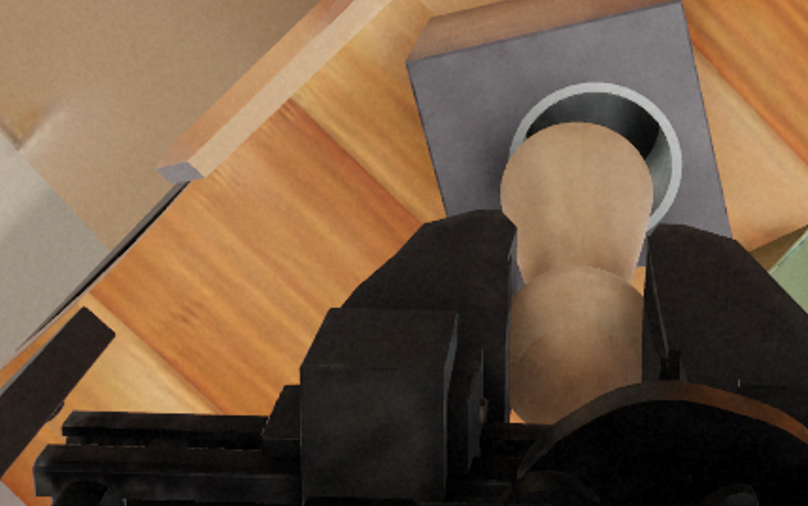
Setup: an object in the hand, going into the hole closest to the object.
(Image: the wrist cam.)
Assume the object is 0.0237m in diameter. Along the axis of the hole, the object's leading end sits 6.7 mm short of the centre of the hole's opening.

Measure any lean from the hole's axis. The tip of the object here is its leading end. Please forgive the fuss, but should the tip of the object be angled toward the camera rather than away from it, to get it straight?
No
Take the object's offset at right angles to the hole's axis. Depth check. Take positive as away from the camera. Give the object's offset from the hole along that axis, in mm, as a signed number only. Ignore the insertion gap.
+2.3
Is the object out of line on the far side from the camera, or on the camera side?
On the far side from the camera, 2.3 mm.
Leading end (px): [576, 194]
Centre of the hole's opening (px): [595, 166]
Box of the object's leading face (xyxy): [501, 122, 652, 263]
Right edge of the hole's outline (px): [672, 163]
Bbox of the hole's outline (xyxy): [518, 92, 672, 239]
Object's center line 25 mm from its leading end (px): [577, 261]
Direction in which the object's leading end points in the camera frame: [0.03, -0.29, 0.96]
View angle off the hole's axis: 17.4°
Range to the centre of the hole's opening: 20.5 cm
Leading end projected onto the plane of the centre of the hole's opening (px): [576, 180]
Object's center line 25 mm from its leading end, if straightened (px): [577, 252]
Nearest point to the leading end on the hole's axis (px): [595, 179]
